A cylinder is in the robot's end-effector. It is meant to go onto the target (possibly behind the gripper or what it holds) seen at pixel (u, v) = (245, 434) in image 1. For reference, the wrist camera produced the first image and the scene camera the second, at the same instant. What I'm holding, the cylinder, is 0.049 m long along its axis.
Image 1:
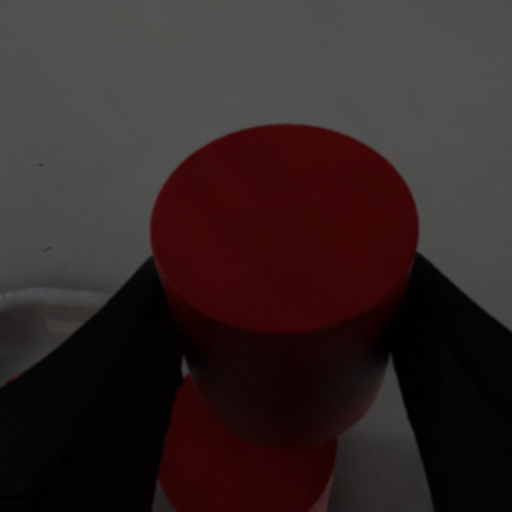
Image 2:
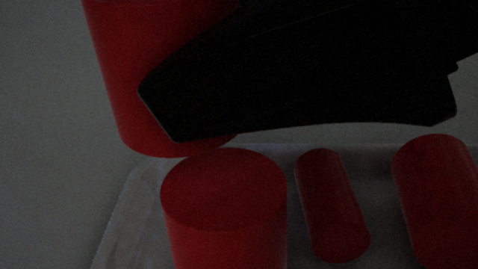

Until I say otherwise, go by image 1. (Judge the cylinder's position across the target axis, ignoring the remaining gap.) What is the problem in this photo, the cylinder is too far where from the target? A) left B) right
B
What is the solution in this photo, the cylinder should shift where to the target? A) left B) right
A
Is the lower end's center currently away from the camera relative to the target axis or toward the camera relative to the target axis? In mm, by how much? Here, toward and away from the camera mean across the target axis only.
10.6 mm away
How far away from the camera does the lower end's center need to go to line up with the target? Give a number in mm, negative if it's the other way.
-10.6
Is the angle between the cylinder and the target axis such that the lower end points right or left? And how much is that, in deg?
0.1 degrees right
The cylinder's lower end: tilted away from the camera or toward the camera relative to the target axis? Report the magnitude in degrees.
1.7 degrees toward
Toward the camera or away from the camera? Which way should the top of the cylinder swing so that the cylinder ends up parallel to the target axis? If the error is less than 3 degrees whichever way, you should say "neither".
neither
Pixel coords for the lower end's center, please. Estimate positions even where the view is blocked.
(288, 348)
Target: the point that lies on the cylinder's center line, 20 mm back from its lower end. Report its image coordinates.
(286, 302)
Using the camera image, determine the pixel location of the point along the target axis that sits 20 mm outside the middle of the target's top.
(240, 404)
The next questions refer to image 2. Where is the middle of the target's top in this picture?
(223, 185)
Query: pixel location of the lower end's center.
(184, 117)
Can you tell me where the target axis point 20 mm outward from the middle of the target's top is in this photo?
(218, 139)
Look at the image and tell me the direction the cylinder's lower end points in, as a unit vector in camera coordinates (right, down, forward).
[0.09, 0.81, 0.58]
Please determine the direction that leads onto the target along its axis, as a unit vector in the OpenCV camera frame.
[0.06, 0.81, 0.58]
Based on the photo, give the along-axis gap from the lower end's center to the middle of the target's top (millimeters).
22.5
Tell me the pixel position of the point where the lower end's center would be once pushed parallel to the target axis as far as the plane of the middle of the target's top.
(191, 168)
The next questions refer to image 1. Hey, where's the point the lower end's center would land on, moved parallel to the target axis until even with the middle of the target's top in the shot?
(288, 386)
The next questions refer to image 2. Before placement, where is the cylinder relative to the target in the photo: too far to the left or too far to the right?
It's too far to the left.
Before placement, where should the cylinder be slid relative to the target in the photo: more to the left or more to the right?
It should be slid more to the right.
